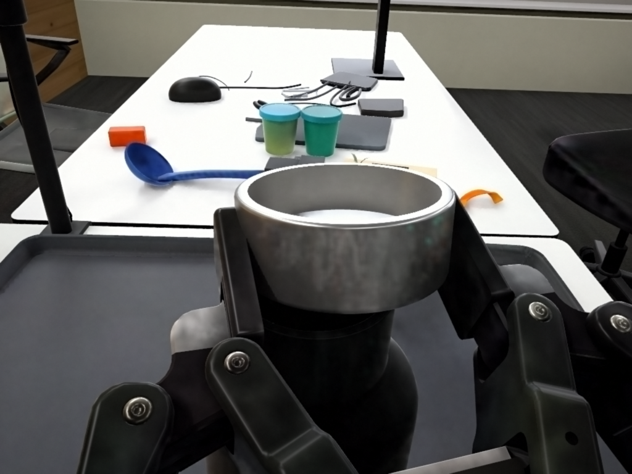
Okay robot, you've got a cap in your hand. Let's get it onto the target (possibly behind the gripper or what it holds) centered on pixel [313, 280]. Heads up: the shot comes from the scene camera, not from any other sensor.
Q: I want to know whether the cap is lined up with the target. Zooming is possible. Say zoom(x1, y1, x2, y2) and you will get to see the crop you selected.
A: zoom(190, 70, 540, 420)
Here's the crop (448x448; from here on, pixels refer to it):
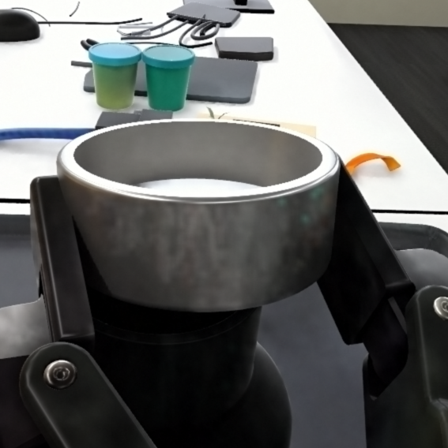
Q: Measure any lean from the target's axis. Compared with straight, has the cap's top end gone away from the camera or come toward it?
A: Away
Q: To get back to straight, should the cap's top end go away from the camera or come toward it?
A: Toward
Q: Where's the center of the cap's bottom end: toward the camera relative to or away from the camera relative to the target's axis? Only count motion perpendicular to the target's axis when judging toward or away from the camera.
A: Toward
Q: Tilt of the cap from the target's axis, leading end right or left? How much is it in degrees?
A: Right, 3°
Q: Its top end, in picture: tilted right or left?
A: left
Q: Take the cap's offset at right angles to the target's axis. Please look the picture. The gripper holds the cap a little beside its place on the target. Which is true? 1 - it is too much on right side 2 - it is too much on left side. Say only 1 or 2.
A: 1
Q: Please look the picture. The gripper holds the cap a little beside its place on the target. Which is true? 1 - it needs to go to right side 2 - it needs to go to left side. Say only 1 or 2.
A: 2
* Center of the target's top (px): (157, 269)
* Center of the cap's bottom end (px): (195, 248)
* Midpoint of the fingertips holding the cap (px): (179, 180)
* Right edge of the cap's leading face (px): (327, 251)
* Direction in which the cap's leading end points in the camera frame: [0.00, 0.93, 0.37]
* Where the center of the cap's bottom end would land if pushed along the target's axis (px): (192, 281)
